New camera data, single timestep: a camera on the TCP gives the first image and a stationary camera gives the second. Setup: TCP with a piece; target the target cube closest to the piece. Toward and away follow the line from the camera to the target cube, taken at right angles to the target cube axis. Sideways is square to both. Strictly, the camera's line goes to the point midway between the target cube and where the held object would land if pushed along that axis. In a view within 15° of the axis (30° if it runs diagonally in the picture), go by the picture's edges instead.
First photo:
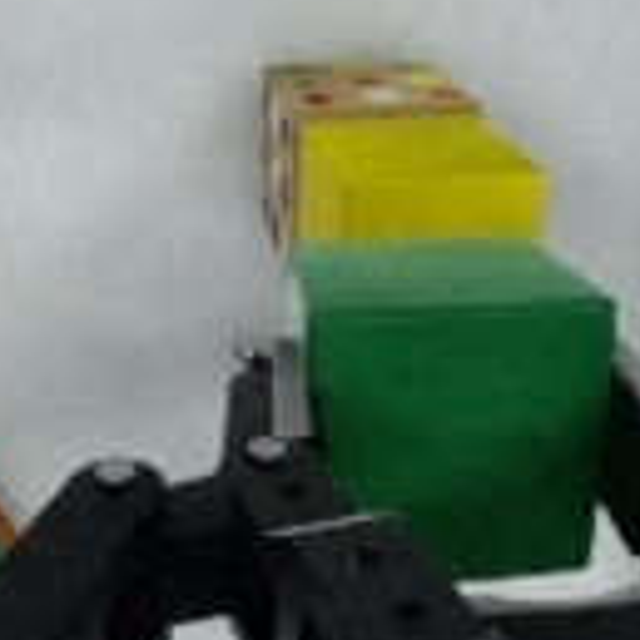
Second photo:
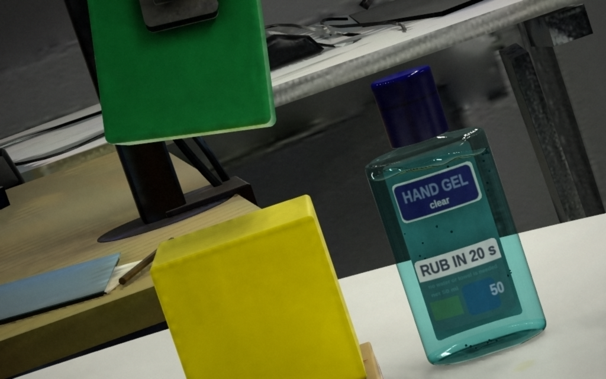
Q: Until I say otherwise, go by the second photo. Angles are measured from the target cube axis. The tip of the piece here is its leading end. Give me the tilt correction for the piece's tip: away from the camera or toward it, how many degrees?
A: Away from the camera, 6°
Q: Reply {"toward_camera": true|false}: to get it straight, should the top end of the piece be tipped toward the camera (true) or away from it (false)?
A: {"toward_camera": true}
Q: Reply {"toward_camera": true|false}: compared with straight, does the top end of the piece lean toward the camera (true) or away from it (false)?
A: {"toward_camera": false}
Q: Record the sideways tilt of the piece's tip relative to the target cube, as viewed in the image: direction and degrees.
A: Left, 11°
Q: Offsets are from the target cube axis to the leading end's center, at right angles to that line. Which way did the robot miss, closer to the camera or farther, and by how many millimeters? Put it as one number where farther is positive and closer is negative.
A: +17 mm
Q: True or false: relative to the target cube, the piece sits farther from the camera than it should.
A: True
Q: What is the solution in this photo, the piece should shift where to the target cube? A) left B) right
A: B
